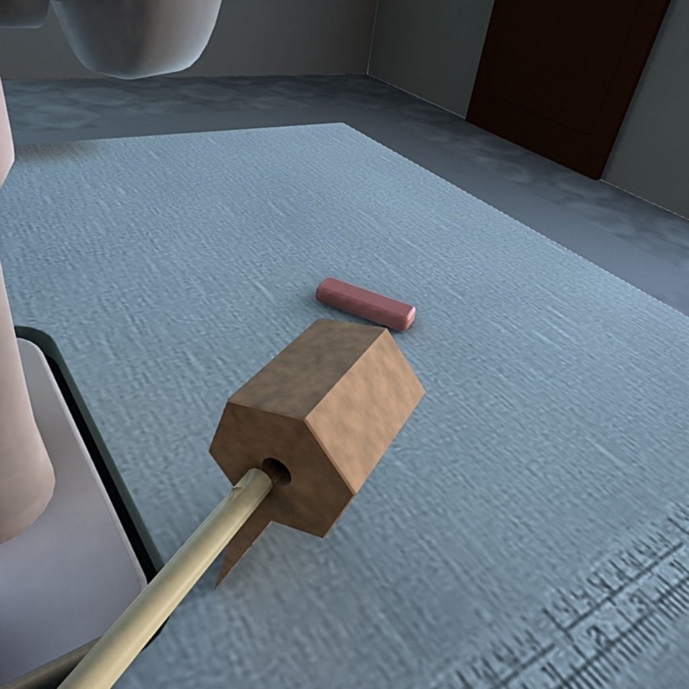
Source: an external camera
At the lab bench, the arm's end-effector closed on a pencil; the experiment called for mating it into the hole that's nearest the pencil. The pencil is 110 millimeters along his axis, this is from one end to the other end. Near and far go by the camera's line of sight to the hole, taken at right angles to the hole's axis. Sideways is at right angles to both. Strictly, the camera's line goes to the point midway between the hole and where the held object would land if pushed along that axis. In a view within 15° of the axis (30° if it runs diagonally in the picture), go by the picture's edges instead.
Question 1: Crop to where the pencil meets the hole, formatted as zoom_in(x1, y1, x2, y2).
zoom_in(150, 410, 300, 560)
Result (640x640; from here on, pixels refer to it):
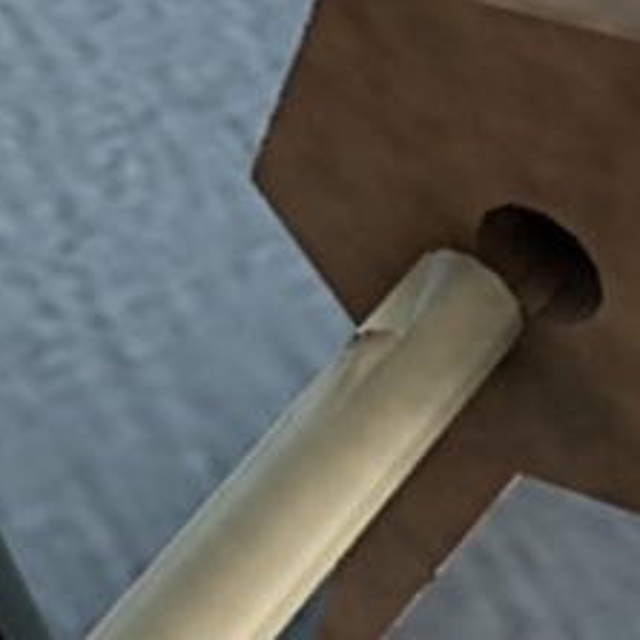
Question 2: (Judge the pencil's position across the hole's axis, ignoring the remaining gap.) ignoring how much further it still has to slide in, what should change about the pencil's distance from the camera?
make it closer
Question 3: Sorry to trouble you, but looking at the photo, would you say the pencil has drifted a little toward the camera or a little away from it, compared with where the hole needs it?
away
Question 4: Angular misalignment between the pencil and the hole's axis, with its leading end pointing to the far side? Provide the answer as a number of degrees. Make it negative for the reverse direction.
-1
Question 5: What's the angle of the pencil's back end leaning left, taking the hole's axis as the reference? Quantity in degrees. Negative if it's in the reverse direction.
-1
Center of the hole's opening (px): (538, 265)
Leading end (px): (469, 298)
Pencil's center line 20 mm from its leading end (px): (265, 540)
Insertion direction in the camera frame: [0.46, -0.47, 0.75]
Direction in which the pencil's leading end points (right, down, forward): [0.46, -0.50, 0.74]
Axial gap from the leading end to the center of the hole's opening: 0.5 mm
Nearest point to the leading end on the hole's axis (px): (534, 270)
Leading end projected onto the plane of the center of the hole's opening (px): (473, 293)
